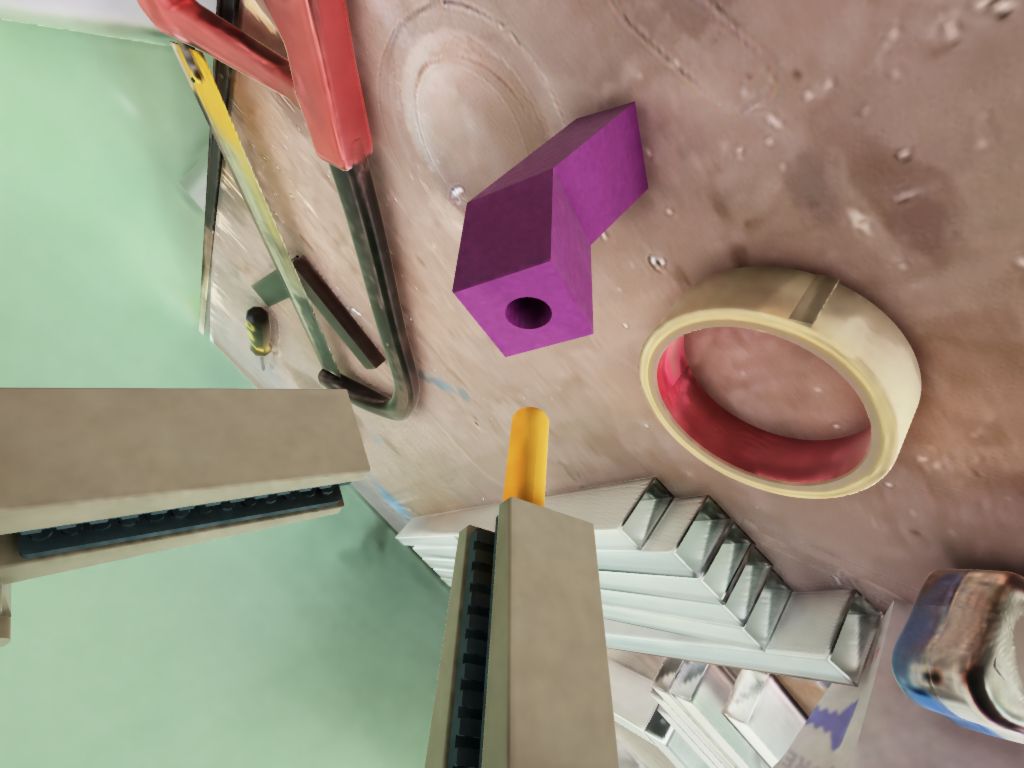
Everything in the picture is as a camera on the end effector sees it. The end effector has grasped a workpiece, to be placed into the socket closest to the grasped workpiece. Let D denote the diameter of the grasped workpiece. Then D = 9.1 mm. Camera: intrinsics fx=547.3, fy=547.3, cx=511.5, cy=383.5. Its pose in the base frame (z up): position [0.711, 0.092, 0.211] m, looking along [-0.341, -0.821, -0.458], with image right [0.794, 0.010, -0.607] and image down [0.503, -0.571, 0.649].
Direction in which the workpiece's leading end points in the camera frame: [0.09, -0.76, 0.65]
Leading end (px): (531, 412)
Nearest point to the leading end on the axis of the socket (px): (523, 405)
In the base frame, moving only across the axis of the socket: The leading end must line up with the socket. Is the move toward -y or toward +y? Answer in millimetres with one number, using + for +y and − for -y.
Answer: 3.0
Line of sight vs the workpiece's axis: 52°
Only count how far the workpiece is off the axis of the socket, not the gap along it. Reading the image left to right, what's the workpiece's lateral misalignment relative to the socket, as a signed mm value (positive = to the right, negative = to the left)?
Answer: +2.0 mm
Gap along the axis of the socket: 29.7 mm
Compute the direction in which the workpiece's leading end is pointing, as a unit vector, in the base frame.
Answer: [-0.53, -0.10, -0.84]
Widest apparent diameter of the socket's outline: 47 px
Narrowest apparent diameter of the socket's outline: 32 px
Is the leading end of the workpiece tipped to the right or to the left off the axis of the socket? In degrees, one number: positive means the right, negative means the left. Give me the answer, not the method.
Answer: 2
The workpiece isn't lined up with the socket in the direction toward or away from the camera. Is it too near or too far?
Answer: Too far
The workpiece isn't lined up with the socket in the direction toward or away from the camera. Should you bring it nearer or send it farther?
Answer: Nearer
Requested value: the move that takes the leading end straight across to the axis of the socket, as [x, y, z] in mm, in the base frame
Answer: [-1.7, 3.0, 1.1]
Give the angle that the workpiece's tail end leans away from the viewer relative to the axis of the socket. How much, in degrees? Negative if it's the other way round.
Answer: -6
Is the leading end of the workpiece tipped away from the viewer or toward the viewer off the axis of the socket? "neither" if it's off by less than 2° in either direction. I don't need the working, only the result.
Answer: Away
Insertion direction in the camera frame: [0.06, -0.82, 0.57]
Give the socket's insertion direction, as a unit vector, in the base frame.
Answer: [-0.56, 0.00, -0.83]
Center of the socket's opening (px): (528, 313)
